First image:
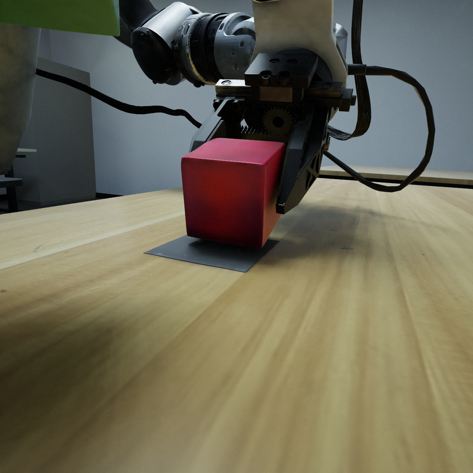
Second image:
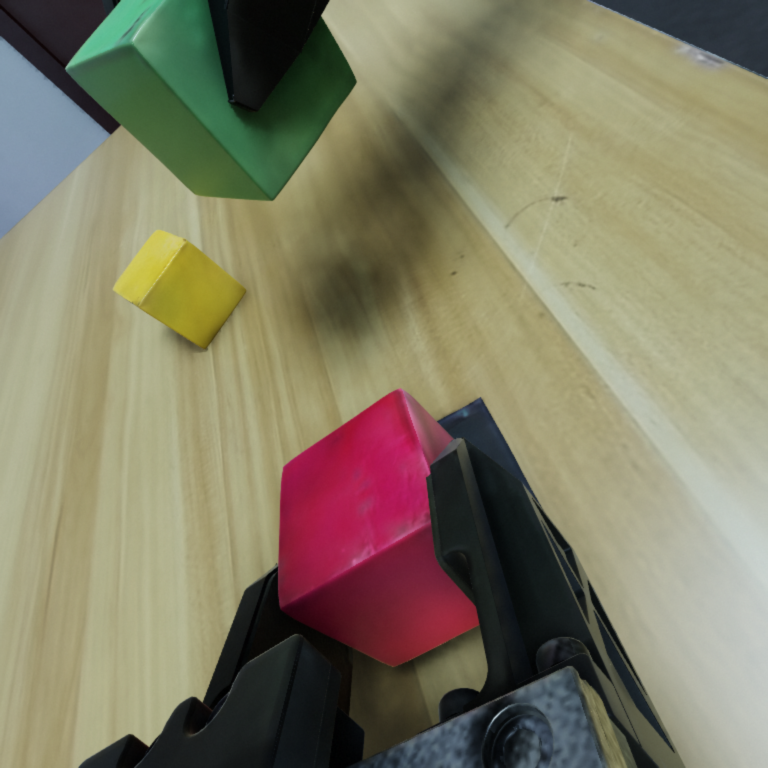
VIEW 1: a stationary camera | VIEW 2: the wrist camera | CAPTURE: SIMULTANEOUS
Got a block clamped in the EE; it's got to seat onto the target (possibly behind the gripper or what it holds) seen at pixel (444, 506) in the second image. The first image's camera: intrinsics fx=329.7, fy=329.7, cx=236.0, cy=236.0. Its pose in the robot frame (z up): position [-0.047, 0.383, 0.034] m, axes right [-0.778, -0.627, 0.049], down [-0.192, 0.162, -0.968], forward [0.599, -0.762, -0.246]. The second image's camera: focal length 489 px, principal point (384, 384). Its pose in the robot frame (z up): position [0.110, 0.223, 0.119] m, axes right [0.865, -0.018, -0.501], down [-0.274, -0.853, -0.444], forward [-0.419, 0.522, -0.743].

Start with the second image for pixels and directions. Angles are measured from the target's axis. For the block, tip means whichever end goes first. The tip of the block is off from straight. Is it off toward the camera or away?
toward
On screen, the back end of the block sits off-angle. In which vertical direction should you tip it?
Down
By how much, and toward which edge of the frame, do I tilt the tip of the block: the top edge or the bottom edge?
8° toward the top edge
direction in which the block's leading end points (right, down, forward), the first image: [0.02, 0.87, 0.49]
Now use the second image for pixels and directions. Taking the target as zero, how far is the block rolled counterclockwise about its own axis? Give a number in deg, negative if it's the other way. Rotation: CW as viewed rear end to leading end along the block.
1
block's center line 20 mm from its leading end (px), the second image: (399, 526)
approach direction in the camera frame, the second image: [0.50, 0.44, 0.74]
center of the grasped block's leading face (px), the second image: (443, 560)
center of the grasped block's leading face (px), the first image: (236, 225)
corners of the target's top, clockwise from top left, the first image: (140, 253), (198, 229), (279, 240), (246, 272)
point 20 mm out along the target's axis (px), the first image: (218, 206)
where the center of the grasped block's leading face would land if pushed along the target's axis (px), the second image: (455, 565)
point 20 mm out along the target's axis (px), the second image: (413, 486)
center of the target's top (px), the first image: (217, 246)
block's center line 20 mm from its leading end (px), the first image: (236, 189)
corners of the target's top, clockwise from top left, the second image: (353, 469), (479, 392), (571, 558), (403, 639)
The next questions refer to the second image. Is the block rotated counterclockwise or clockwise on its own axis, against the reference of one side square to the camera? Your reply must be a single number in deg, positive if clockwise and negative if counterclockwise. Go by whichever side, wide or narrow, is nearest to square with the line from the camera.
31
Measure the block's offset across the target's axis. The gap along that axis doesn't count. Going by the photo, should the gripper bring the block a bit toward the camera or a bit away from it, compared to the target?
A bit away from the camera, 10.6 mm.
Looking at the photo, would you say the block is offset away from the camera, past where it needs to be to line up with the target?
No
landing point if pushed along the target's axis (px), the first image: (236, 240)
